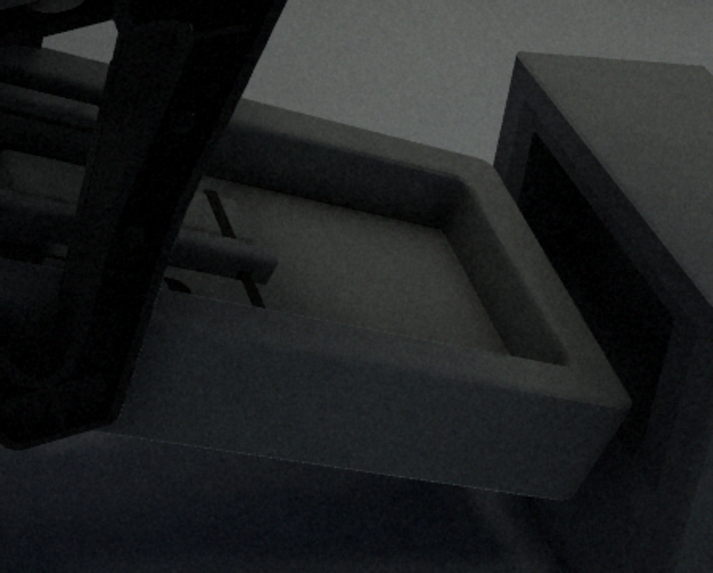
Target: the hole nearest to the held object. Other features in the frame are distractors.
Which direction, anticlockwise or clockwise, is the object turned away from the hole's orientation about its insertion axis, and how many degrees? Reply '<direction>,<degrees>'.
clockwise,9
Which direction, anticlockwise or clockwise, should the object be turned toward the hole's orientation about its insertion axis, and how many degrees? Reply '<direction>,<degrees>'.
anticlockwise,9
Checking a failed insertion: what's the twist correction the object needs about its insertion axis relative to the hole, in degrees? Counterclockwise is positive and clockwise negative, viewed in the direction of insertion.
9°
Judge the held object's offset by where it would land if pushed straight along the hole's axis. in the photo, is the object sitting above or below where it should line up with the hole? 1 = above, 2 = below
2
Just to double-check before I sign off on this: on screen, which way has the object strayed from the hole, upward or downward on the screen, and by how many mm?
Downward, 6.6 mm
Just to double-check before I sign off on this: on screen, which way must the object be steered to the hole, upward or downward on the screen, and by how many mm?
Upward, 6.6 mm
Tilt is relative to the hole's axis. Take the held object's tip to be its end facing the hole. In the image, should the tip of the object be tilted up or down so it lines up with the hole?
up
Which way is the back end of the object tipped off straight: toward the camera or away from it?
The back end is tipped toward the camera.
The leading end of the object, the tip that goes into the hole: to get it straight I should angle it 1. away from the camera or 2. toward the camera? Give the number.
2
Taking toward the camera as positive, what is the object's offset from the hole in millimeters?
-5.4 mm
